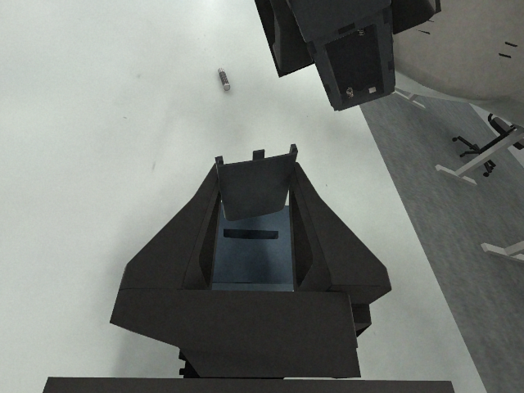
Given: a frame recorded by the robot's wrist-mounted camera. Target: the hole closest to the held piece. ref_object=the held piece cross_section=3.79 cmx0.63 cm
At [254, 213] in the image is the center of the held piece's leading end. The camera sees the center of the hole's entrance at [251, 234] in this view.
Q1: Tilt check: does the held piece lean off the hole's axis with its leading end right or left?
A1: right

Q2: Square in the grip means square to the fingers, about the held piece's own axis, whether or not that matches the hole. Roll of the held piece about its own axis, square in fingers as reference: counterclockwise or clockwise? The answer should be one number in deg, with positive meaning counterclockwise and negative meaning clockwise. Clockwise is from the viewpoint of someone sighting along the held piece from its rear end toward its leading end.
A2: +14

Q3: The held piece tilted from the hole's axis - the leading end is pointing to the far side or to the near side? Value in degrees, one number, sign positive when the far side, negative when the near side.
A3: +2

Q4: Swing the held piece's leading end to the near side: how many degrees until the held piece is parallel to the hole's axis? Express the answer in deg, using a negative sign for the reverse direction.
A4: +2

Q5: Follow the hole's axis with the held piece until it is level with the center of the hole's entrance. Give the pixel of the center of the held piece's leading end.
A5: [251, 229]

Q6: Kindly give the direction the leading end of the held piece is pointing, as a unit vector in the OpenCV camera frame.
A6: [-0.05, 0.51, 0.86]

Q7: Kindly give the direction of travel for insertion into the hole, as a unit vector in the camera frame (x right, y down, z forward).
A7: [-0.13, 0.52, 0.84]

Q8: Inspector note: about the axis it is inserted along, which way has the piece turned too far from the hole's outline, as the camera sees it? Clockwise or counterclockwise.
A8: counterclockwise

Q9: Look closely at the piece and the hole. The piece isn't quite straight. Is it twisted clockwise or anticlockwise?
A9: anticlockwise

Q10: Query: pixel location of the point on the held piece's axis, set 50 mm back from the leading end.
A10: [257, 165]

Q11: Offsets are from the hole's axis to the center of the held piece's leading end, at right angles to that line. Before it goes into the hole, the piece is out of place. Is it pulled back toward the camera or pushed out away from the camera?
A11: Pushed out

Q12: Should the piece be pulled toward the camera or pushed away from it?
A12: pulled

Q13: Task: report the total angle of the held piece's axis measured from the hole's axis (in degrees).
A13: 5°
